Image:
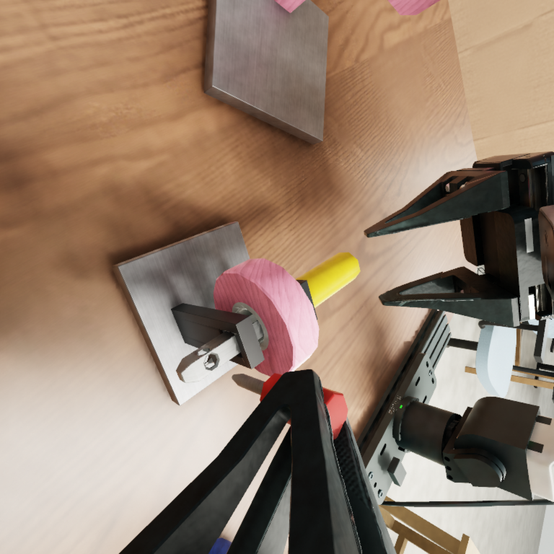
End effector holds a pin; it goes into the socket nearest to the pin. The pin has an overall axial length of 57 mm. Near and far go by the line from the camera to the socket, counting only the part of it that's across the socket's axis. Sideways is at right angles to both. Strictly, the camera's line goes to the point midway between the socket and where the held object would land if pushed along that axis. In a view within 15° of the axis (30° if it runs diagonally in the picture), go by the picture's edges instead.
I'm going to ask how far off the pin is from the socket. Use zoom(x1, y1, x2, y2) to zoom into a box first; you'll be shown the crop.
zoom(170, 330, 270, 430)
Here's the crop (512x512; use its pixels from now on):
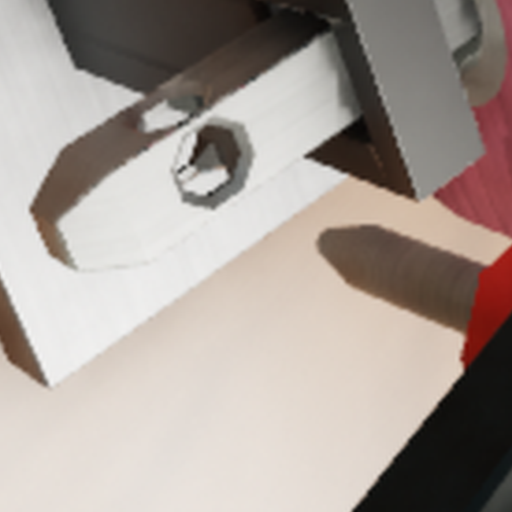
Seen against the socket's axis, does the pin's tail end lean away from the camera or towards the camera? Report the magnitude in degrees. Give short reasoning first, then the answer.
If it were straight, the pin would be seen about 38° from end-on
It's seen about 39° from end-on
Its tail end leans 39 - 38 = 1° away from the camera, so its leading end points towards the camera
=> 1 degree away
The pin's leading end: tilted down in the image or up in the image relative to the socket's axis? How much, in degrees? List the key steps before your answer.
Leading end at (326,241)
20 mm back along its center line: (472,298)
If it were straight, that would be at (467,304)
The difference has a component of 7.9 px up in the image
At about 13.15 px/mm, that's 7.9 / 13.15 = 0.6 mm
Its tail end leans asin(0.6 / 20) = 2° that way, so its leading end points down in the image
=> 2 degrees down
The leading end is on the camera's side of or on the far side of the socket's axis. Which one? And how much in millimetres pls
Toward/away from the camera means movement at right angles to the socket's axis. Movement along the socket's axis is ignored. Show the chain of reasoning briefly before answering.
Leading end at (326,241), socket at (213,162)
Gap along the axis ≈ 24.3 mm
Pushed straight in, it lands at (189,179)
Its miss has a component of 14.8 px towards the camera
Scale that way ≈ 8.35 px/mm
Offset = 14.8 / 8.35 = 1.8 mm
=> 1.8 mm to the camera's side
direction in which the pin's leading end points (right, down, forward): [-0.68, 0.00, 0.73]
